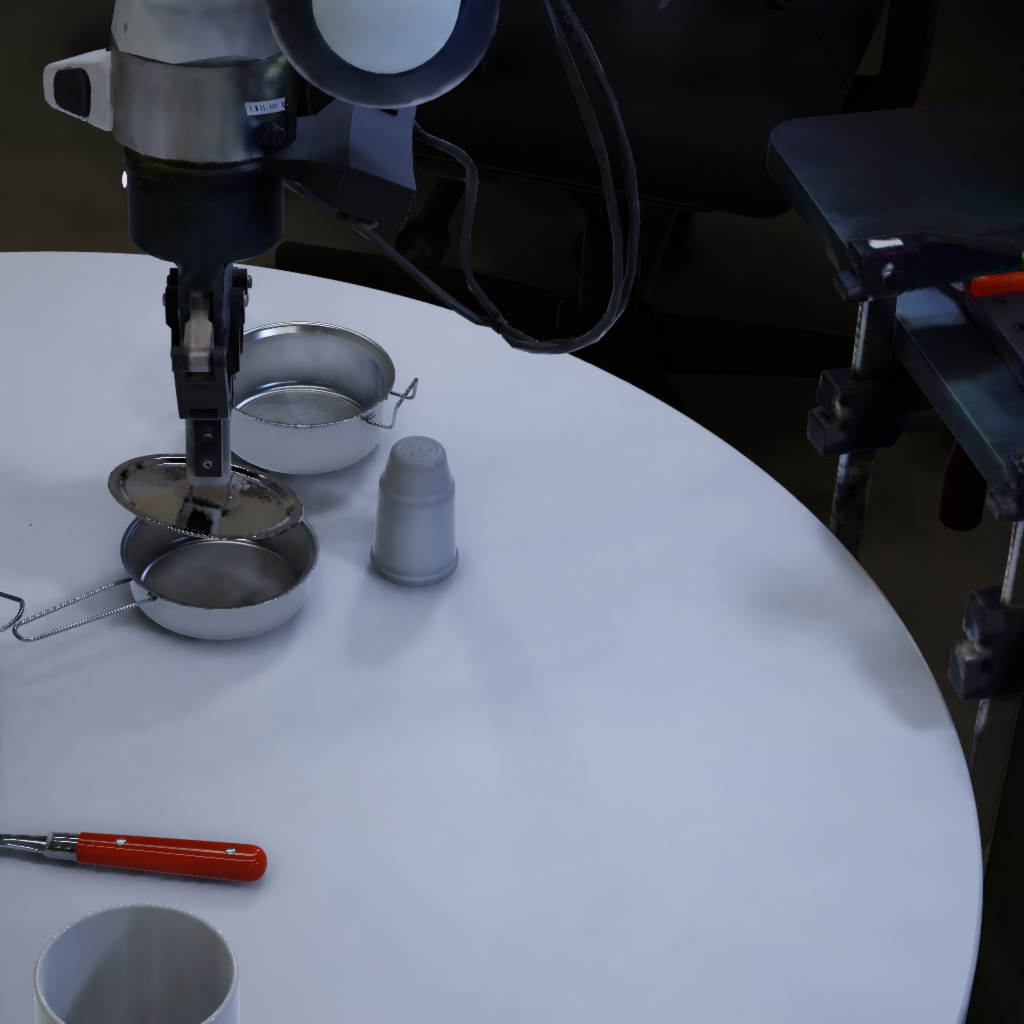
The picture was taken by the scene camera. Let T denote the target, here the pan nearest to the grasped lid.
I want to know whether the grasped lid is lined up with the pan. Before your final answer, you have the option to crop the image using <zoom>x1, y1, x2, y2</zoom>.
<zoom>50, 340, 420, 710</zoom>
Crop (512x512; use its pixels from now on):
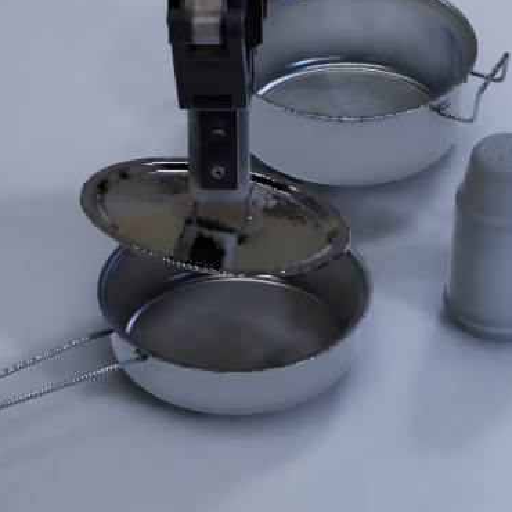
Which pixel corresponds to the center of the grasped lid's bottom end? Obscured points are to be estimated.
x=218, y=217
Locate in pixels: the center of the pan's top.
x=235, y=287
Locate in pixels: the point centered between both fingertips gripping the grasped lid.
x=219, y=195
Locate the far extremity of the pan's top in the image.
x=234, y=206
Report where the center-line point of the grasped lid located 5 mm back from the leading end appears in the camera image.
x=220, y=205
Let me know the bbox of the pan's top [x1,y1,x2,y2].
[96, 207, 373, 372]
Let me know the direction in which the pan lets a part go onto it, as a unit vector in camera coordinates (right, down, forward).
[-0.05, 0.80, 0.59]
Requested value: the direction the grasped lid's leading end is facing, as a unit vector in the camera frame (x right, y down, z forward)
[-0.19, 0.90, 0.39]
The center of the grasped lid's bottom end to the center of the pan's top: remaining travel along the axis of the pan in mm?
21.8 mm
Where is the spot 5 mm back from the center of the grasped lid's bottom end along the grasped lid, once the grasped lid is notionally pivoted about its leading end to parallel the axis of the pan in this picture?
x=218, y=206
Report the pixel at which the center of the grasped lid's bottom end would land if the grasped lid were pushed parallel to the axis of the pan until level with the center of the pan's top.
x=218, y=265
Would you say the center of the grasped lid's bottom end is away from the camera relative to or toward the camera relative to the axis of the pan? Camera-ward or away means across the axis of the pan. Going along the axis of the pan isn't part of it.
Away
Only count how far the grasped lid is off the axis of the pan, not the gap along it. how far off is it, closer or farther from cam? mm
farther, 13.2 mm
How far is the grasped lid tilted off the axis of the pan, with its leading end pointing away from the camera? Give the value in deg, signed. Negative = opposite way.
-12
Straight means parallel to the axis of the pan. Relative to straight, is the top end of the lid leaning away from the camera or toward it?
It leans 12 degrees away from the camera.
